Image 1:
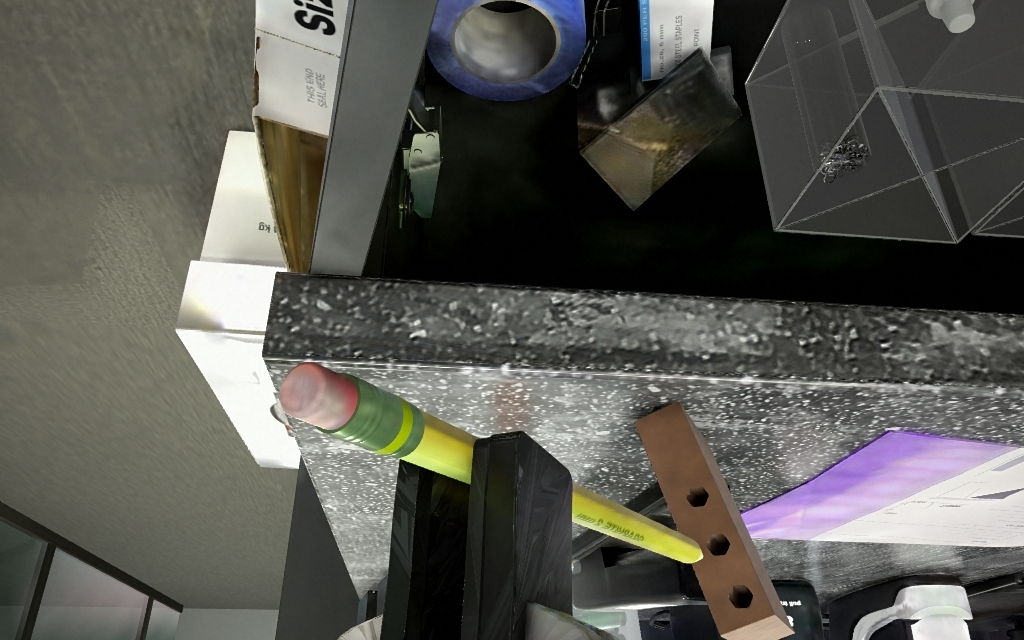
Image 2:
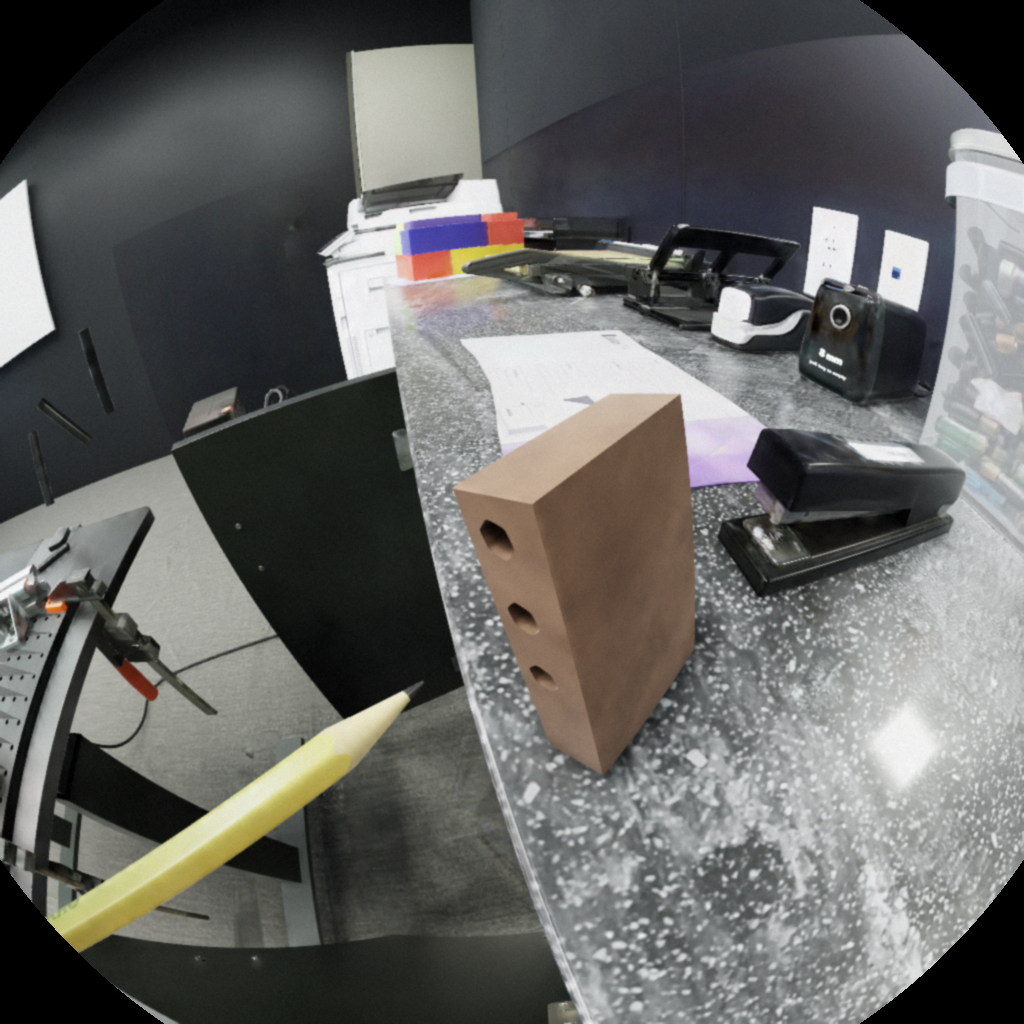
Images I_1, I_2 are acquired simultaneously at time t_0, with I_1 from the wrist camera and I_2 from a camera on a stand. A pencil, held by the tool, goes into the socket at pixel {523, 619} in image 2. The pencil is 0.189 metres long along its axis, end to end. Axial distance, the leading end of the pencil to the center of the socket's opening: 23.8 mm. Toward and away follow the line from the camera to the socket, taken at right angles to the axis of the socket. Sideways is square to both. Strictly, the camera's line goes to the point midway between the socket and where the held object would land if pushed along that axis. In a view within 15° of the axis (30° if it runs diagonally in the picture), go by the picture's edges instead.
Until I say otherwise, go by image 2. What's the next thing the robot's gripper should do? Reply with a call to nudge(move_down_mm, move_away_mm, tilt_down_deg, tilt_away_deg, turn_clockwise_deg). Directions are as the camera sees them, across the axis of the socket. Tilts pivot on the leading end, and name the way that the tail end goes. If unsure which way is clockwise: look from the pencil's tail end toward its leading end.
nudge(3.1, 8.0, 0, 5, 0)
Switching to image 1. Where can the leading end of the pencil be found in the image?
[703, 557]
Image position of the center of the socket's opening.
[718, 544]
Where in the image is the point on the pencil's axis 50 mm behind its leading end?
[655, 537]
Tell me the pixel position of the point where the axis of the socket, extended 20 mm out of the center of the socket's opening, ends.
[705, 532]
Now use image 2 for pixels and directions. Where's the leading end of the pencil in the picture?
[423, 682]
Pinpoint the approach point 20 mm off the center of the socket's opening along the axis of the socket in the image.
[445, 688]
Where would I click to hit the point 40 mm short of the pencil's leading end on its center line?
[217, 837]
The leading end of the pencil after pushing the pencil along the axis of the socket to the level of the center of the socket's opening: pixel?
[526, 593]
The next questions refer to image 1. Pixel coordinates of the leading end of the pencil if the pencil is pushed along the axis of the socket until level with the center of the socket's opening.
[718, 570]
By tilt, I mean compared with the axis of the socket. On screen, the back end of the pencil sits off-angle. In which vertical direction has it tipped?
Down
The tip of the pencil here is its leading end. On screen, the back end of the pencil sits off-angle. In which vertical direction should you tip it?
Up
